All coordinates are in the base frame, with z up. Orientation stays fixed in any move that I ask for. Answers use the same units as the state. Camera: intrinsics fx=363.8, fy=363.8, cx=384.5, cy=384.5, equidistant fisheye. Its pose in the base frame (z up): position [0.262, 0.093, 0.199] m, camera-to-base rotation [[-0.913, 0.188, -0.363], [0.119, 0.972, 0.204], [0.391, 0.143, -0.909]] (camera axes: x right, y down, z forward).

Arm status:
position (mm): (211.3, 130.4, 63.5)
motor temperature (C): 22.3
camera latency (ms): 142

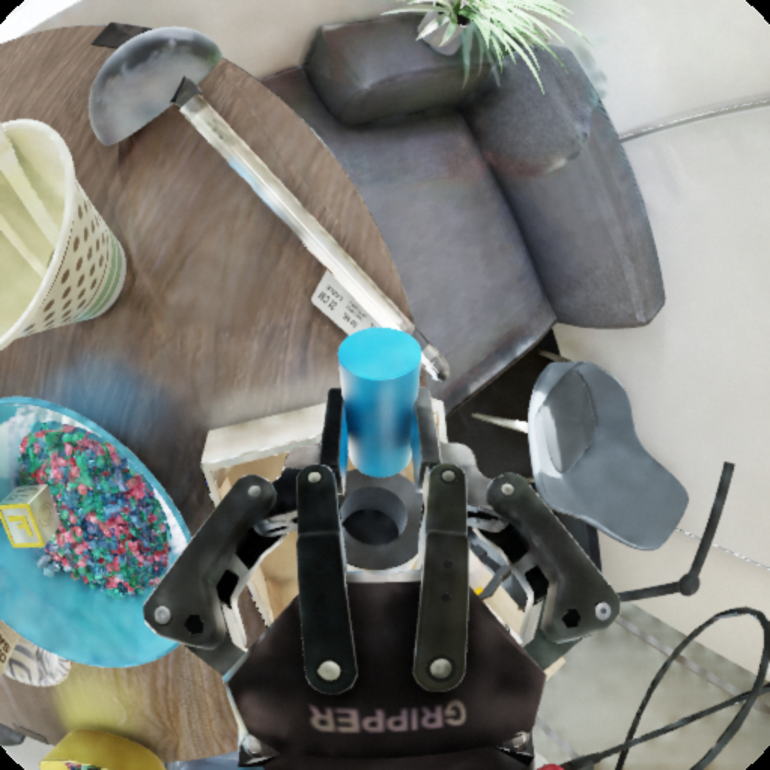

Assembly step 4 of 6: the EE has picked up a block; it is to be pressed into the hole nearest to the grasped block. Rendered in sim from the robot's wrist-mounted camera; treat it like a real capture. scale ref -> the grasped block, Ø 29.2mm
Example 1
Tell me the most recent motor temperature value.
22.3 C

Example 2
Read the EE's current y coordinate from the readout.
130.4 mm
